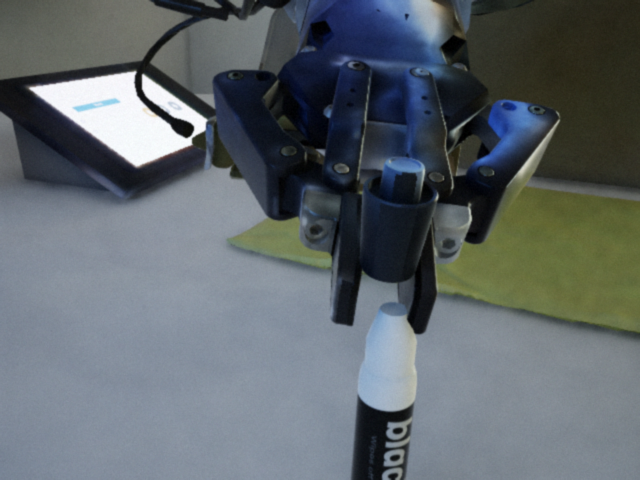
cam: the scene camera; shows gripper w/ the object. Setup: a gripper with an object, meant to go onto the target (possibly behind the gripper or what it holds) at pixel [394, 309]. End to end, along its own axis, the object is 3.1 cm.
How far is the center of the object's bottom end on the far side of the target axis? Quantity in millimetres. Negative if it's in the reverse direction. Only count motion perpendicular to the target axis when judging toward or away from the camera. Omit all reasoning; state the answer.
0.5
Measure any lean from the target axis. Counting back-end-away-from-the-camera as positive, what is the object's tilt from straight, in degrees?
-8 degrees
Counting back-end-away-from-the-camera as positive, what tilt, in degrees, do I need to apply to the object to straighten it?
8 degrees
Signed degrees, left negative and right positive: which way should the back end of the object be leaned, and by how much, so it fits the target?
-4°
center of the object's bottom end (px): x=387, y=267
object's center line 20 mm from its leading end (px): x=398, y=202
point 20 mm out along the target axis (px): x=400, y=243
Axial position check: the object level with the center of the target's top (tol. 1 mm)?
no
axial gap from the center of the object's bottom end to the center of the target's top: 12.5 mm
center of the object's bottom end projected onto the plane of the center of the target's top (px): x=383, y=307
